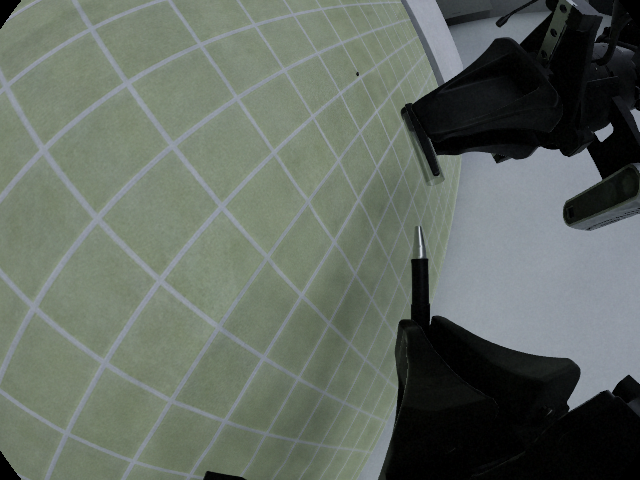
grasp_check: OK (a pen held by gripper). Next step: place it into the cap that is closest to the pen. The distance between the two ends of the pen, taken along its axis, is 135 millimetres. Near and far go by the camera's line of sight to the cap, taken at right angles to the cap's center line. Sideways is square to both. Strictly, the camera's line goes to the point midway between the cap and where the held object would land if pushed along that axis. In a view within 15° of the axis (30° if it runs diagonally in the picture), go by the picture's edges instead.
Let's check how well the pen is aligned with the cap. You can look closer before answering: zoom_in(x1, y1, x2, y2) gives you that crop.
zoom_in(340, 120, 510, 290)
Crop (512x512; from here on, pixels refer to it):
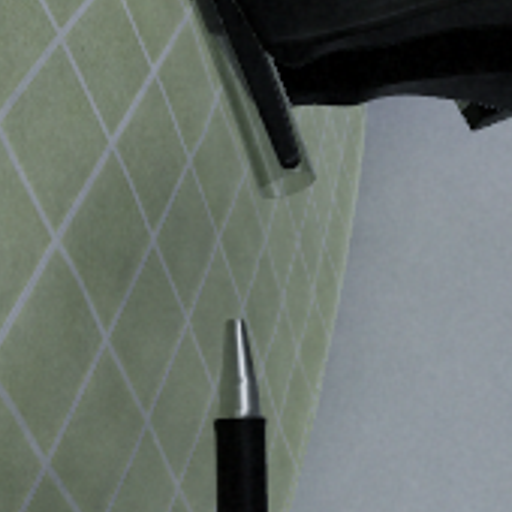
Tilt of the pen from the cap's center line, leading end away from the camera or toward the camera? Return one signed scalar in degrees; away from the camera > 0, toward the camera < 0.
-2
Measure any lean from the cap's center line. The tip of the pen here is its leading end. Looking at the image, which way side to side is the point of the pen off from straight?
Right
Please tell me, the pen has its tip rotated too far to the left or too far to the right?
Too far to the right.
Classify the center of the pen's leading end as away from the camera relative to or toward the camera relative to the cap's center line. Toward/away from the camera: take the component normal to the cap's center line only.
away
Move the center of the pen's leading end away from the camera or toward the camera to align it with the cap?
toward
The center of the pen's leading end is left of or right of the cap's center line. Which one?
left
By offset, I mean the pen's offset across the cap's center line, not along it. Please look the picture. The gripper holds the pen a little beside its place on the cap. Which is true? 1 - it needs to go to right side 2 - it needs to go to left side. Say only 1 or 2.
1
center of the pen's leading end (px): [234, 320]
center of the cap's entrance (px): [288, 185]
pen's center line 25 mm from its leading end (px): [241, 480]
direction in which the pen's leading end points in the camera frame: [-0.02, -0.99, 0.10]
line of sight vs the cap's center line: 71°
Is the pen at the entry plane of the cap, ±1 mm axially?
no
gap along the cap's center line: 17.3 mm
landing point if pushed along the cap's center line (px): [206, 219]
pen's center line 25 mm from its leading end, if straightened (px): [271, 476]
